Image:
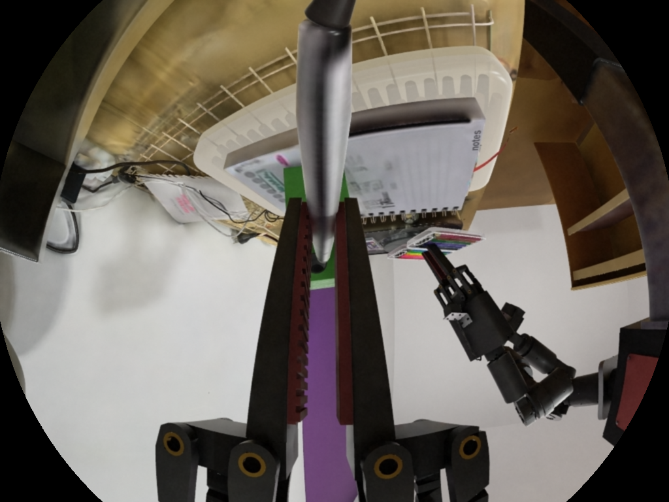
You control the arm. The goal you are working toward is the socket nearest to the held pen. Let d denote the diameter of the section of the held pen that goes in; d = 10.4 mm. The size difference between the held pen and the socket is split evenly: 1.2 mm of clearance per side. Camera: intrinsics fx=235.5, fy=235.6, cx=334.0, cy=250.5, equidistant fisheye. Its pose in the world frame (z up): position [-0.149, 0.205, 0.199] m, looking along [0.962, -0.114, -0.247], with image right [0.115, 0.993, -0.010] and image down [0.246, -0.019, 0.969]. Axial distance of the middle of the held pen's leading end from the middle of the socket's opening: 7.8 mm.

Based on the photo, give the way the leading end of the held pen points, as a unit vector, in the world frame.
[0.99, -0.16, 0.02]

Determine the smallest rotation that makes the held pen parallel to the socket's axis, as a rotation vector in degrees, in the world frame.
[0, 1, -1]

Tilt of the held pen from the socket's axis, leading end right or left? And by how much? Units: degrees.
right, 1°

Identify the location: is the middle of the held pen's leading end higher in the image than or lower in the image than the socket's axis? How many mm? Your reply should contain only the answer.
higher, 1.8 mm

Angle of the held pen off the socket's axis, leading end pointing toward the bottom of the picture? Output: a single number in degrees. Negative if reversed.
1

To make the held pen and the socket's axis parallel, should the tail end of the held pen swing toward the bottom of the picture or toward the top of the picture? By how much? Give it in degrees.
down, 1°

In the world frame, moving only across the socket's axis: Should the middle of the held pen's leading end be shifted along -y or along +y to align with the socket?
-y

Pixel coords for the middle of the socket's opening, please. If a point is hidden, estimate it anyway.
(316, 262)

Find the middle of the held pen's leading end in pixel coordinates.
(323, 257)

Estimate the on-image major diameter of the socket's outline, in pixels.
19 px

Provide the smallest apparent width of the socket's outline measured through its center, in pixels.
19 px

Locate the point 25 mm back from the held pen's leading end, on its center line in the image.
(323, 246)

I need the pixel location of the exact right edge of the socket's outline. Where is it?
(325, 263)

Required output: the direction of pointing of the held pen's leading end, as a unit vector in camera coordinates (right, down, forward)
[-0.04, 0.26, 0.96]

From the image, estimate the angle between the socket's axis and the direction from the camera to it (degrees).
11°

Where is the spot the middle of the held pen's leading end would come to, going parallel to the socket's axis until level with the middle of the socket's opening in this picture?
(323, 260)

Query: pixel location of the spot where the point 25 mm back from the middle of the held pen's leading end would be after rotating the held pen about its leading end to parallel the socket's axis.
(323, 247)

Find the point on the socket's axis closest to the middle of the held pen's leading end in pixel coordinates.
(315, 260)
